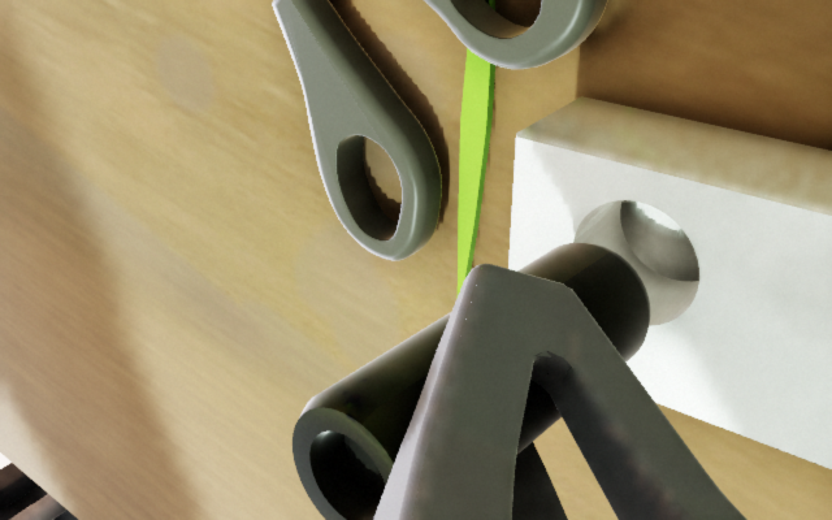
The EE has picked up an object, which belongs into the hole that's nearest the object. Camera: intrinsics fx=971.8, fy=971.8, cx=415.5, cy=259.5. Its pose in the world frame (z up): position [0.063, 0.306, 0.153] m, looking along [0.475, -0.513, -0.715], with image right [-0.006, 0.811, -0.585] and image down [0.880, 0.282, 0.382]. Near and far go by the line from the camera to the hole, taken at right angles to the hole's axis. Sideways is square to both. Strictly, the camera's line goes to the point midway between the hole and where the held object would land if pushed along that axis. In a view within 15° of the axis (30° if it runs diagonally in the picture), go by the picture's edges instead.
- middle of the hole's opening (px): [633, 264]
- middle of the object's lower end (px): [595, 300]
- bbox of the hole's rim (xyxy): [572, 200, 699, 325]
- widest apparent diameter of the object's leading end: 129 px
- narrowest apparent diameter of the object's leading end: 100 px
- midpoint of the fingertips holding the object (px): [483, 320]
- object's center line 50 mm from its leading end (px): [373, 461]
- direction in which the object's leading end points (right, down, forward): [0.64, -0.34, 0.69]
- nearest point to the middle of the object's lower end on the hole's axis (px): [601, 293]
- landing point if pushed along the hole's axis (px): [627, 270]
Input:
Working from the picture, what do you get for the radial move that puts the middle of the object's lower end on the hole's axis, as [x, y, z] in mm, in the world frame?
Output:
[-1.4, 0.8, 0.0]
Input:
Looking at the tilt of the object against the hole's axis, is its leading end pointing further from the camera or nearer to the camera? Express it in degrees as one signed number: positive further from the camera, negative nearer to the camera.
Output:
-1
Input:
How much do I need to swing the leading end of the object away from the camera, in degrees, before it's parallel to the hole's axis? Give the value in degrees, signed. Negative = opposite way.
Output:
1
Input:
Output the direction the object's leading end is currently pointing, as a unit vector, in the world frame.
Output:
[0.02, 0.07, -1.00]
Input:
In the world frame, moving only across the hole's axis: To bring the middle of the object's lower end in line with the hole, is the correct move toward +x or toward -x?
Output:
-x
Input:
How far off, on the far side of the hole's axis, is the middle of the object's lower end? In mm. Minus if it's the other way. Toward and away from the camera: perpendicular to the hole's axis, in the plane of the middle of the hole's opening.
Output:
1.6
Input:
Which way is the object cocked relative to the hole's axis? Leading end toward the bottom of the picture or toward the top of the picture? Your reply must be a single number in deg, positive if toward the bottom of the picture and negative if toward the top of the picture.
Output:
4
